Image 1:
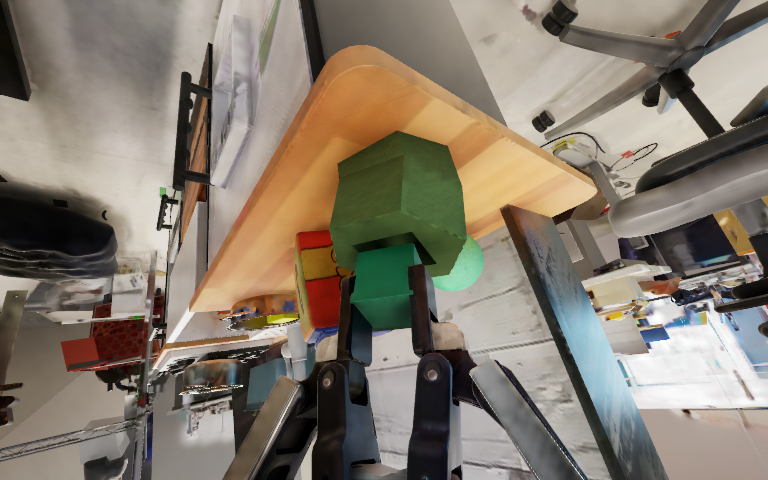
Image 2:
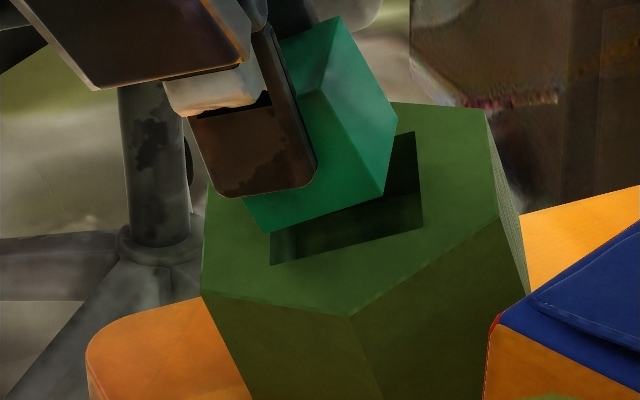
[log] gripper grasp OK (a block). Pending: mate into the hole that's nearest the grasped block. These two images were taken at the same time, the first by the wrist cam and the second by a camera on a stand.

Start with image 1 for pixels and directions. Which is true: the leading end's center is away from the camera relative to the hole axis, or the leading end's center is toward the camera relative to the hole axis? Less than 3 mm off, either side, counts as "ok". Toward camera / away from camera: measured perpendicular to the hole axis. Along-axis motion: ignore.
ok

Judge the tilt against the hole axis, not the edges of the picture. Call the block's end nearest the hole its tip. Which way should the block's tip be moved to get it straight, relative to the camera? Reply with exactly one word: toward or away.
toward

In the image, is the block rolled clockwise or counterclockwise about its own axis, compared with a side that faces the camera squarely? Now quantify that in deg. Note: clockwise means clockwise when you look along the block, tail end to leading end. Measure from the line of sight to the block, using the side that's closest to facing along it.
20° counterclockwise

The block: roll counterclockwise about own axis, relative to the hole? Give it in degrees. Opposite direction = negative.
-8

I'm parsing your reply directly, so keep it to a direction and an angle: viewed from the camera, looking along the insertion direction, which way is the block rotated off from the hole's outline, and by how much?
clockwise 8°
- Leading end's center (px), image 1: (394, 265)
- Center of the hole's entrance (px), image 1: (395, 255)
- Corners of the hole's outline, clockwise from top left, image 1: (350, 245), (411, 231), (437, 263), (382, 273)
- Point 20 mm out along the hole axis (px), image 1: (393, 289)
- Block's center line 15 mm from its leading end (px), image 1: (392, 289)
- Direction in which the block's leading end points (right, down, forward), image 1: [0.07, -0.73, 0.68]
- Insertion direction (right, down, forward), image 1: [0.07, -0.84, 0.53]
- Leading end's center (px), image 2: (332, 175)
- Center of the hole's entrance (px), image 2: (344, 196)
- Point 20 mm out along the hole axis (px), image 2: (316, 127)
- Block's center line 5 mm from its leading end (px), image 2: (322, 158)
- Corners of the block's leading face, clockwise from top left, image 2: (285, 157), (399, 118), (383, 196), (263, 235)
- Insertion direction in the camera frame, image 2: [0.31, 0.74, 0.60]
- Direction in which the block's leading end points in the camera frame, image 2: [0.46, 0.74, 0.48]
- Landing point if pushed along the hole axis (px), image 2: (341, 197)
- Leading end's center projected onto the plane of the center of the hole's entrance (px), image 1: (394, 254)
